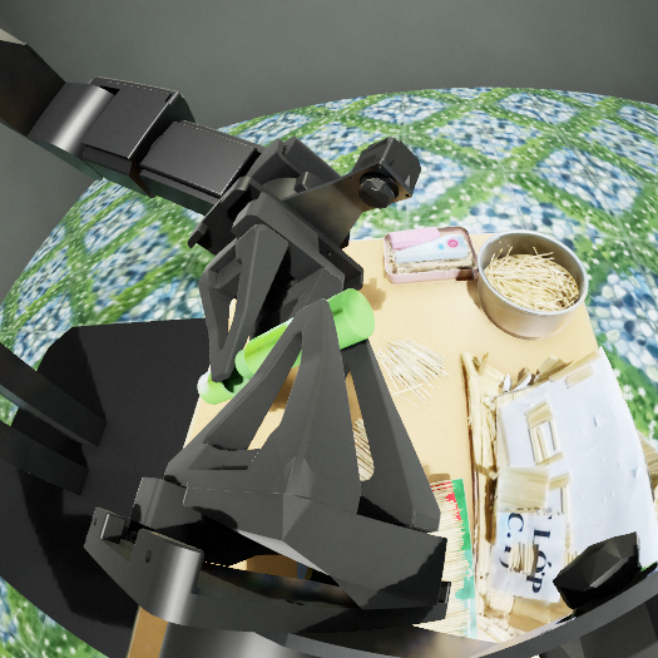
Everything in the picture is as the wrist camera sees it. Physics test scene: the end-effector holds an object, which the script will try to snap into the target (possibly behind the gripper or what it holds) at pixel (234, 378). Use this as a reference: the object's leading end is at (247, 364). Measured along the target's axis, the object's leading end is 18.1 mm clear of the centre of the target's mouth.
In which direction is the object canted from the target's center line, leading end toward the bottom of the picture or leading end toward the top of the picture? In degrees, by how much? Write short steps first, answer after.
Leading end at (247, 364)
50 mm back along its center line: (323, 329)
If it were straight, that would be at (321, 328)
The difference has a component of 2.0 px toward the bottom of the picture
At about 2.6 px/mm, that's 2.0 / 2.6 = 0.8 mm
Its rear end leans asin(0.8 / 50) = 1° that way, so its leading end points toward the top of the picture
Answer: 1° up
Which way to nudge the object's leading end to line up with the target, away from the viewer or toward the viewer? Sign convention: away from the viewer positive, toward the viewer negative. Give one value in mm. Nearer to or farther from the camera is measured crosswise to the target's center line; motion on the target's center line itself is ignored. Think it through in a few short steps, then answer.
Leading end at (247, 364), target at (234, 378)
Gap along the axis ≈ 18.1 mm
Pushed straight in, it lands at (228, 373)
Its miss has a component of 3.4 px toward the viewer
Scale that way ≈ 1.56 px/mm
Offset = 3.4 / 1.56 = 2.2 mm
Answer: 2.2
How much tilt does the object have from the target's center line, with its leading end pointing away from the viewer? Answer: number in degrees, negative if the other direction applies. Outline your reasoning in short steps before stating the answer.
If it were straight, the object would be seen about 39° from end-on
It's seen about 40° from end-on
Its rear end leans 40 - 39 = 1° away from the viewer, so its leading end points toward the viewer
Answer: -1
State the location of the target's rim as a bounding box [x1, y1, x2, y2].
[220, 363, 246, 393]
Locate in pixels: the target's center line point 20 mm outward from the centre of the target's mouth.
(256, 368)
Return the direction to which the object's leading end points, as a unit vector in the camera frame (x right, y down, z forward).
[-0.63, 0.30, 0.72]
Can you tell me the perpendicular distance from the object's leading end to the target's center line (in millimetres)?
4.1
